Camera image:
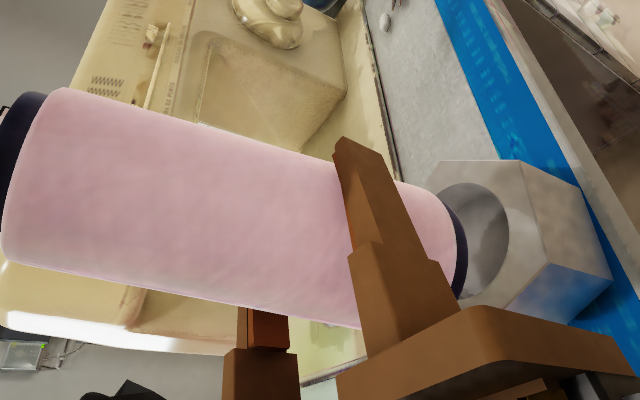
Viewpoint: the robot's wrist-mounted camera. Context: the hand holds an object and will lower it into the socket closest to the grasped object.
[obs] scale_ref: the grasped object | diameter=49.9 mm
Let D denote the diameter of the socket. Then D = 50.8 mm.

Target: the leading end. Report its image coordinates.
[412, 261]

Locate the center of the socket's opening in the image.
[454, 239]

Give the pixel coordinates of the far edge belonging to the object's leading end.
[372, 249]

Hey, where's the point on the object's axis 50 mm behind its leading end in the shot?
[283, 231]

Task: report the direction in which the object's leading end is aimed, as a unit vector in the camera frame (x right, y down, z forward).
[0.85, 0.25, 0.47]

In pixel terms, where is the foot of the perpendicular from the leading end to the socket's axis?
[390, 221]

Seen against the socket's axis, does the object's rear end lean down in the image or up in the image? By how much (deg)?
Up, 1°

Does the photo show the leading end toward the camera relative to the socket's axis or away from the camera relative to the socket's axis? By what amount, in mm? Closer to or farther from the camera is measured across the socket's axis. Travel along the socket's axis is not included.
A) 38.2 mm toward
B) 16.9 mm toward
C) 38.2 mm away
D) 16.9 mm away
B
